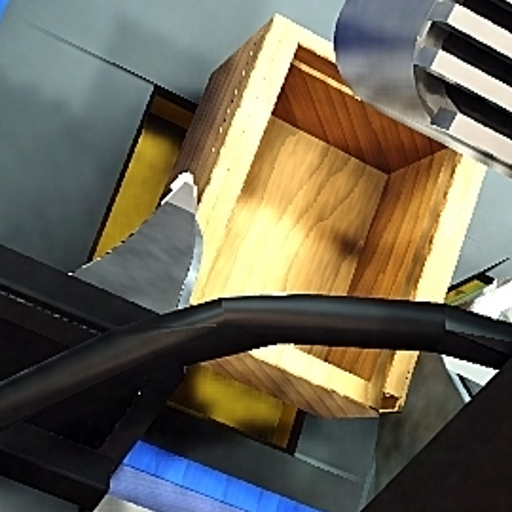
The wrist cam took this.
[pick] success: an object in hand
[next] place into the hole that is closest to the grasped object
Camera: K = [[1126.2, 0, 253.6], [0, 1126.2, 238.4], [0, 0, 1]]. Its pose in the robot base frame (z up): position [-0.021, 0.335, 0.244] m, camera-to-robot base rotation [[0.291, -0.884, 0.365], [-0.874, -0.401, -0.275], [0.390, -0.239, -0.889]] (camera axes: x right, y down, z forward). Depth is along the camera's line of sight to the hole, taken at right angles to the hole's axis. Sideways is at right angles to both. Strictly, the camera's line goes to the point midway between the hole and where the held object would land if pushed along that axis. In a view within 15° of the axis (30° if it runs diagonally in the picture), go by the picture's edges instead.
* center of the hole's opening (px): [223, 267]
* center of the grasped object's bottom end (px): [266, 244]
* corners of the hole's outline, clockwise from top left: [156, 86], [370, 190], [293, 454], [51, 357]
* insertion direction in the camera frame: [-0.39, 0.24, 0.89]
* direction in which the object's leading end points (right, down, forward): [-0.36, 0.16, 0.92]
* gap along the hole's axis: 3 mm
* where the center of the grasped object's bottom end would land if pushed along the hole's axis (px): [261, 247]
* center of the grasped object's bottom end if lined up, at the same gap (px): [228, 264]
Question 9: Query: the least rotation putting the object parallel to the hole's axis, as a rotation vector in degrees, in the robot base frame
[0, 5, 0]
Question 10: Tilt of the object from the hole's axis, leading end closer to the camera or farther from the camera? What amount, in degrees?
farther, 4 deg
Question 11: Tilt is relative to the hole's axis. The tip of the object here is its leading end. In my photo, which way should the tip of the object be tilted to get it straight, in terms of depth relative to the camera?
Toward the camera
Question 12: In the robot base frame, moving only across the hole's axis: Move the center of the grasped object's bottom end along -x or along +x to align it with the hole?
-x
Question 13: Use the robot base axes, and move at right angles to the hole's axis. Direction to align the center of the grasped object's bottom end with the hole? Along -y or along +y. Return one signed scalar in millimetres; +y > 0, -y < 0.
6
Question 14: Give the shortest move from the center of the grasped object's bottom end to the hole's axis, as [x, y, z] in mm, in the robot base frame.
[-7.0, 6.1, 0.0]
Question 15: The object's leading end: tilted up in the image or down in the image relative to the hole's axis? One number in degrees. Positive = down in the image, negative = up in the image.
-3
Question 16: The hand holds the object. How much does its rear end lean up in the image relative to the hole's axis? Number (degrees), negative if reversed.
-3
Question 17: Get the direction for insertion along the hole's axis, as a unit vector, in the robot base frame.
[0.00, 0.00, -1.00]
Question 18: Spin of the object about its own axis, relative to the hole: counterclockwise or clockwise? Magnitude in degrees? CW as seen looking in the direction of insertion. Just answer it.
clockwise, 1 deg
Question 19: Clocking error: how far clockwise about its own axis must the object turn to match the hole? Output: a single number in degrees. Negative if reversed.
-1
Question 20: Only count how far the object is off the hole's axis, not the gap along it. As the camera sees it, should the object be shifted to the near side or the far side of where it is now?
the near side
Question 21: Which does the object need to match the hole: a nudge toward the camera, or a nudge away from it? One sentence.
It needs a nudge toward the camera.
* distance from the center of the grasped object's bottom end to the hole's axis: 9 mm
